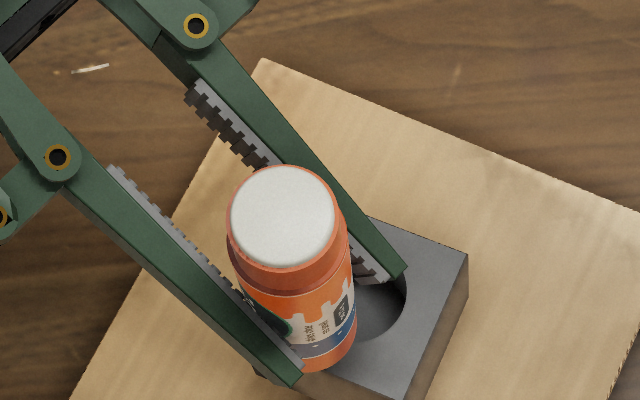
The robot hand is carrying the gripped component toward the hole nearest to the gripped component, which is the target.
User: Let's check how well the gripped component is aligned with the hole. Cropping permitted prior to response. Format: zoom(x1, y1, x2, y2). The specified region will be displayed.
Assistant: zoom(130, 80, 450, 400)
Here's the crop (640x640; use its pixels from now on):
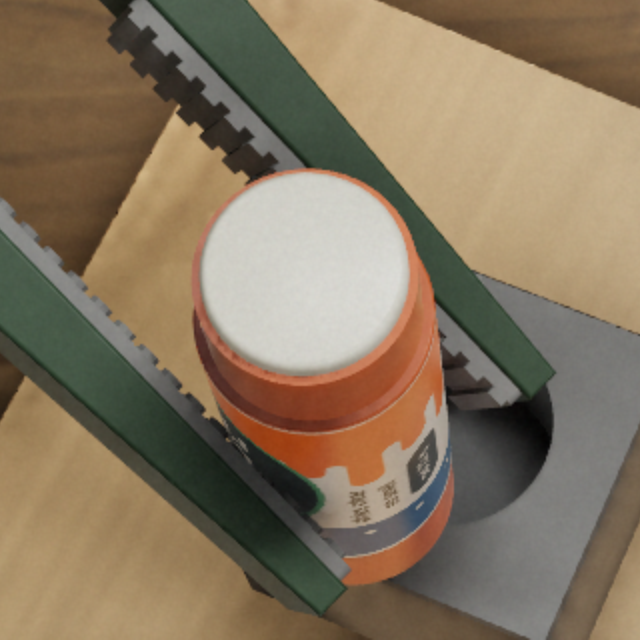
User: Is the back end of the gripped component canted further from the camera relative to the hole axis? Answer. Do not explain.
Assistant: No
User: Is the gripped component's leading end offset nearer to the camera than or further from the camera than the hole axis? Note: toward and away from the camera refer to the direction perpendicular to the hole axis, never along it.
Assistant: Nearer
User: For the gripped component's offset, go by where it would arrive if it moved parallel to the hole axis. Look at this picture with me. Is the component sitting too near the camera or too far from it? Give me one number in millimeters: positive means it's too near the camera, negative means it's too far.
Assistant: +10.7 mm
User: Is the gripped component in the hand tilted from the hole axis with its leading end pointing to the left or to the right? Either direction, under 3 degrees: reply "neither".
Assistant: neither
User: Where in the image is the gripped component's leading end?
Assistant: (354, 487)
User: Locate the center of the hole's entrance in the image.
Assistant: (445, 422)
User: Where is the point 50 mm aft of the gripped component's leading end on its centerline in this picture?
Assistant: (330, 384)
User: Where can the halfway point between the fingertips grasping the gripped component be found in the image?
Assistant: (401, 474)
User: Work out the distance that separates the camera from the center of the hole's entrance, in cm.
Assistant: 44.8 cm
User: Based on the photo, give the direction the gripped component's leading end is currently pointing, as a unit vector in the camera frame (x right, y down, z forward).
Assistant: [0.05, 0.32, 0.94]
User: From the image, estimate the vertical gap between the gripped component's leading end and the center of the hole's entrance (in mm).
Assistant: 14.2 mm
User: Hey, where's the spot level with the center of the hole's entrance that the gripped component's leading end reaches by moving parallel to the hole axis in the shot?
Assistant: (363, 518)
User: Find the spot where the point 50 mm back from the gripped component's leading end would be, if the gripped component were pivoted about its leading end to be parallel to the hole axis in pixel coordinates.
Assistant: (314, 363)
